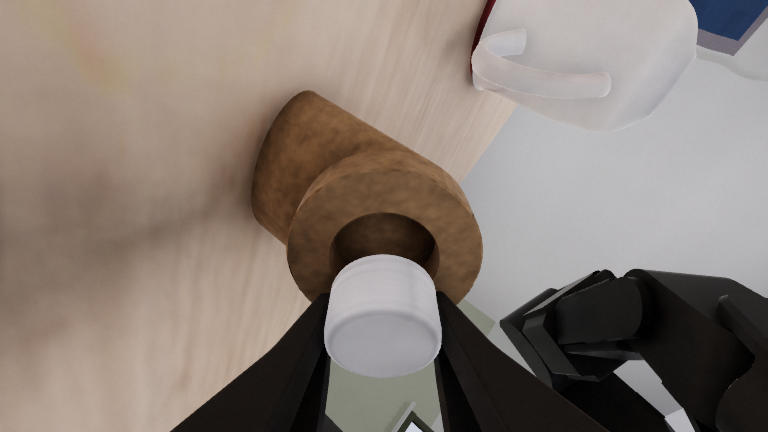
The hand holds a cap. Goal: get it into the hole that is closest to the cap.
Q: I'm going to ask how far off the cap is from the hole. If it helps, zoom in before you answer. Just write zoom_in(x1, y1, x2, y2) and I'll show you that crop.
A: zoom_in(280, 160, 480, 360)
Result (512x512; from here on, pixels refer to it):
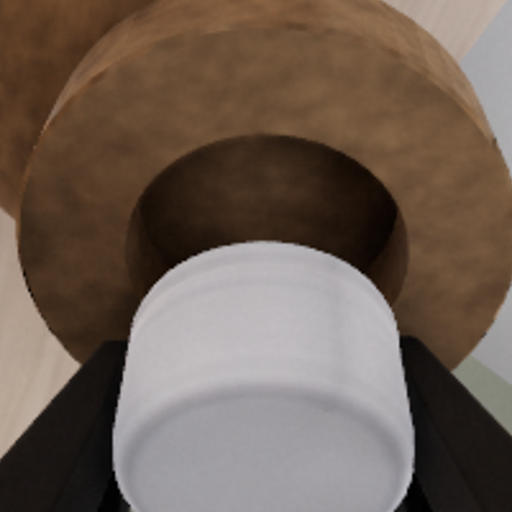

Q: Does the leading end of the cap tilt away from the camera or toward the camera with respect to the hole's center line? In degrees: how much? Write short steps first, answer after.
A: If it were straight, the cap would be seen about 41° from end-on
It's seen about 47° from end-on
Its tail end leans 47 - 41 = 6° away from the camera, so its leading end points toward the camera
Final answer: toward, 6°

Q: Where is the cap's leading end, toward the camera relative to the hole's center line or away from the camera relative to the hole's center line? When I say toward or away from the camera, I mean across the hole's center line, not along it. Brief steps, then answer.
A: Leading end at x=264, y=329, hole at x=266, y=258
Gap along the axis ≈ 2.5 mm
Pushed straight in, it lands at x=264, y=316
Its miss has a component of 57.3 px away from the camera
Scale that way ≈ 6.41 px/mm
Offset = 57.3 / 6.41 = 8.9 mm
Final answer: away

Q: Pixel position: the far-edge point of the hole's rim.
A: x=263, y=366

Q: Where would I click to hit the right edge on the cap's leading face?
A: x=390, y=331

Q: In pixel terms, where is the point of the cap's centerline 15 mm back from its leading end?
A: x=263, y=429

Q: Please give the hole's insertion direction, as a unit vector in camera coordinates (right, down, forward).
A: [0.02, -0.48, 0.88]

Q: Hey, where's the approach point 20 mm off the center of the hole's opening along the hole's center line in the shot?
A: x=263, y=374

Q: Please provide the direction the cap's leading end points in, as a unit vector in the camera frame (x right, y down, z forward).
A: [0.00, -0.57, 0.82]

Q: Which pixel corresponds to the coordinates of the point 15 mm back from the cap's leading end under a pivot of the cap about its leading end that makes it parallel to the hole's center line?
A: x=262, y=419
